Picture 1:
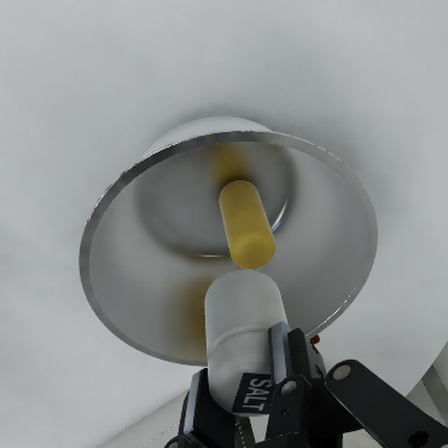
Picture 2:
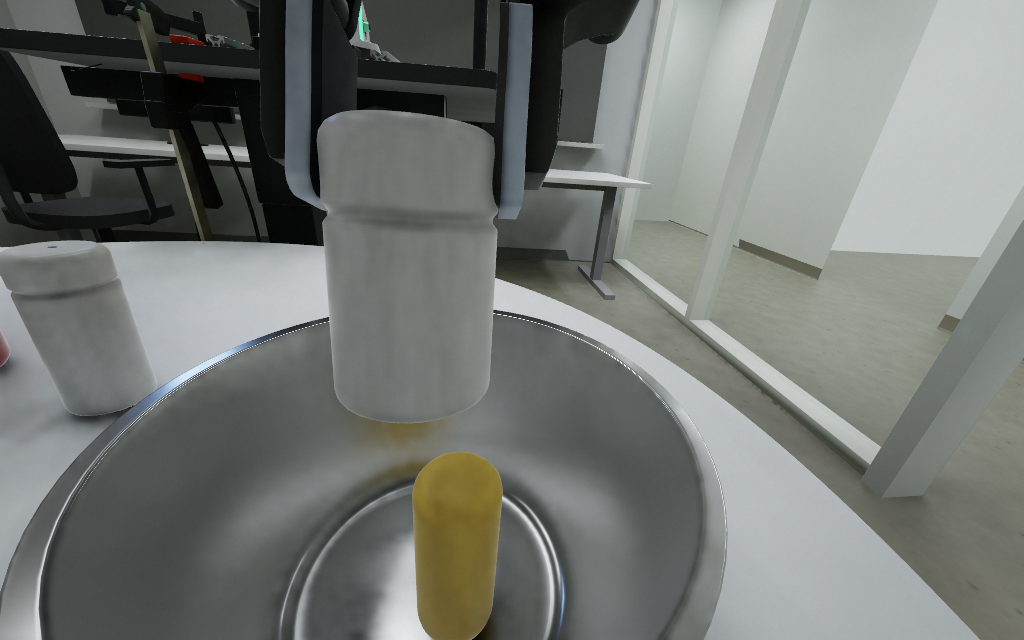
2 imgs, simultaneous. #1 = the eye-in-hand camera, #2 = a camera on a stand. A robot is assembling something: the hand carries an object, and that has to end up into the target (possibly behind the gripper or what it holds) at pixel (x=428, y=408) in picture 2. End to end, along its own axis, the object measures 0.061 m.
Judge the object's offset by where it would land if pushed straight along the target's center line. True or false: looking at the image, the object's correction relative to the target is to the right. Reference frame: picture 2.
True
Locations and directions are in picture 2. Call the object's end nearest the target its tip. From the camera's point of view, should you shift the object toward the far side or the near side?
The far side
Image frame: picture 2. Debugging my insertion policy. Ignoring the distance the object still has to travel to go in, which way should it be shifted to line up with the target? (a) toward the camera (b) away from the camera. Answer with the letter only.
b
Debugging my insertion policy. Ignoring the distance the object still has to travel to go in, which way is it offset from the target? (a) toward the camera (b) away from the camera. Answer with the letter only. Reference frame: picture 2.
a
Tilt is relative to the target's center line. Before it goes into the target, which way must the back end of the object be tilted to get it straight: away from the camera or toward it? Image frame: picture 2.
The back end must be tilted 8° toward the camera.
